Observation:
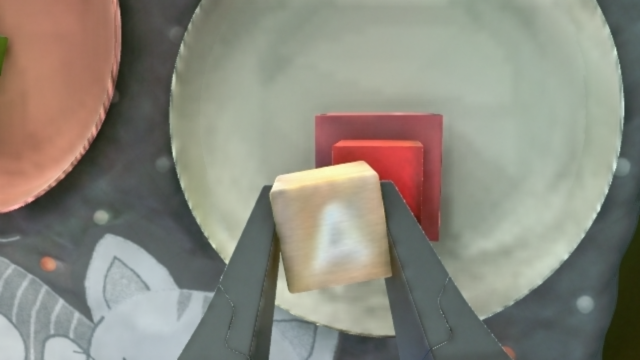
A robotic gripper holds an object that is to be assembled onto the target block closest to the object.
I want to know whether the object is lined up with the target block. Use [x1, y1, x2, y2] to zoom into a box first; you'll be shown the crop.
[220, 0, 520, 300]
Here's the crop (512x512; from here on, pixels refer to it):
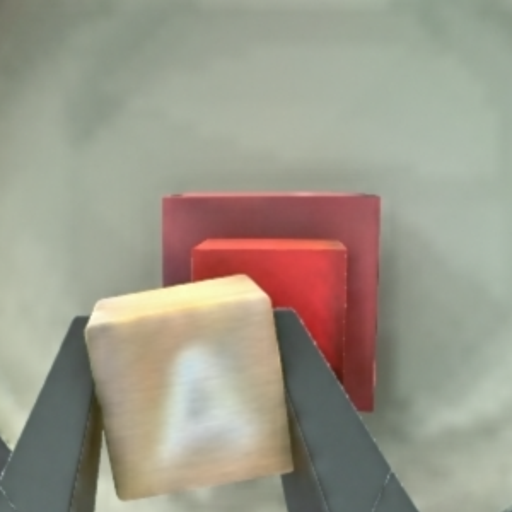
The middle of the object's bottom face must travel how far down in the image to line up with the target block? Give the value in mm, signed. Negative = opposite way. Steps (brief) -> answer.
Leading end at [184, 360], target block at [267, 325]
Gap along the axis ≈ 7.3 mm
Pushed straight on, it lands at [189, 352]
Its miss has a component of 29.7 px down in the image
Scale that way ≈ 4.97 px/mm
Offset = 29.7 / 4.97 = 6.0 mm
Answer: -6.0
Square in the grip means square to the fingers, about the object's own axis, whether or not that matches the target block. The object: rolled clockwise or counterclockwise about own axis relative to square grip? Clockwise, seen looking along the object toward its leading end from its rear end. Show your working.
Across its leading end, its midline runs from [109, 374] to [259, 347]
Square in the fingers, that would run from [107, 363] to [260, 358]
So it's rolled about 8° counterclockwise
Answer: Counterclockwise
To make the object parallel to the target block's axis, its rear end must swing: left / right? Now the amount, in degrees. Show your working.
Leading end at [184, 360]
20 mm back along its center line: [189, 386]
If it were straight, that would be at [169, 387]
The difference has a component of 20.0 px right
At about 5.96 px/mm, that's 20.0 / 5.96 = 3.4 mm
Its rear end leans asin(3.4 / 20) = 10° that way, so its leading end points left
Answer: Left, 10°
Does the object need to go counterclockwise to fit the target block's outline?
No
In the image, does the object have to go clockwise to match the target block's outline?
Yes.
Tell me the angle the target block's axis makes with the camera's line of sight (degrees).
10°
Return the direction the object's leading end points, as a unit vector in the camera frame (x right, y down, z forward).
[-0.03, -0.15, 0.99]
